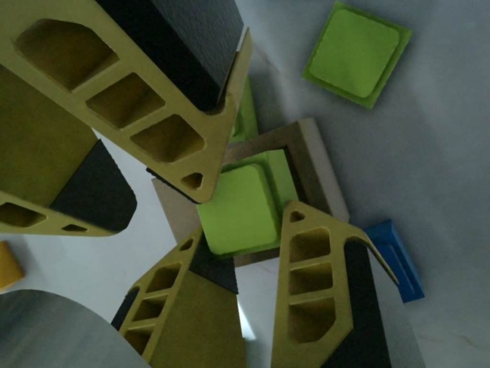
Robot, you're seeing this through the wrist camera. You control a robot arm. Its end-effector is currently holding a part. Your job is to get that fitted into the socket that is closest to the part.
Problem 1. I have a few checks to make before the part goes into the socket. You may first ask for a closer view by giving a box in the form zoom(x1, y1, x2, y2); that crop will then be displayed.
zoom(210, 100, 410, 300)
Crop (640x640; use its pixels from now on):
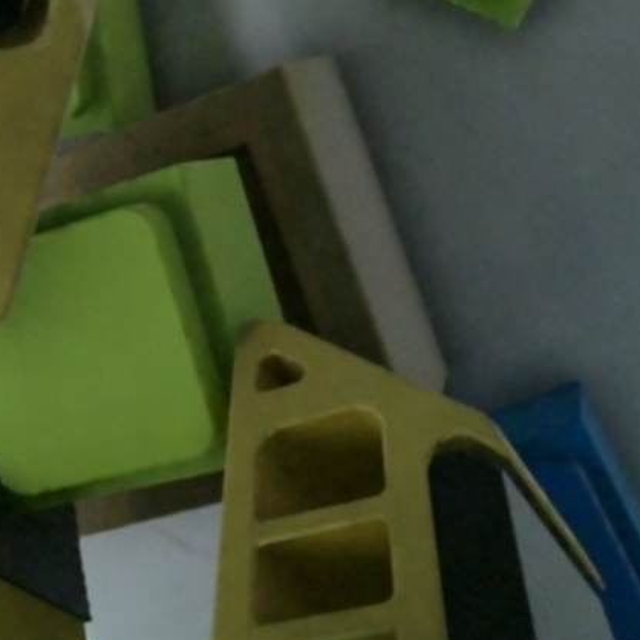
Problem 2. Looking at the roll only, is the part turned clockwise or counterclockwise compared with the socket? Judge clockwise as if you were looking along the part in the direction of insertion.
Clockwise
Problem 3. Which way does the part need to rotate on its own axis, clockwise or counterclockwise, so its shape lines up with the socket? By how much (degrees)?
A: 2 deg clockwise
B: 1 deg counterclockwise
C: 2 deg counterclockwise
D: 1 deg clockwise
C
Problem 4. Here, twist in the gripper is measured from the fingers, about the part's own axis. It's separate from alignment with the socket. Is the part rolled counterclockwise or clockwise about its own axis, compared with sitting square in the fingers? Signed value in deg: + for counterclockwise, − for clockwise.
-1
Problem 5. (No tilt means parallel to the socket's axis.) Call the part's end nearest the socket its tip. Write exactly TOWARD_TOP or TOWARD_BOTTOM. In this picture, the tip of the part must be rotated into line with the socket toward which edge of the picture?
TOWARD_TOP
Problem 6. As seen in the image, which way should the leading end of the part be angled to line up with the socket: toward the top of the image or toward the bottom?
top
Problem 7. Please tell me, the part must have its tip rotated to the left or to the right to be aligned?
To the left.
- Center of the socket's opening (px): [177, 301]
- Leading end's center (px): [154, 319]
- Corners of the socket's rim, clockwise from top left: [29, 224], [247, 142], [336, 383], [114, 445]
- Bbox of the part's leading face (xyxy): [8, 156, 313, 468]
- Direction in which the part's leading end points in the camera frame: [0.40, -0.13, 0.91]
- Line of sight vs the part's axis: 23 deg
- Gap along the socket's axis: 10.0 mm
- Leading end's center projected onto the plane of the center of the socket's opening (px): [178, 300]
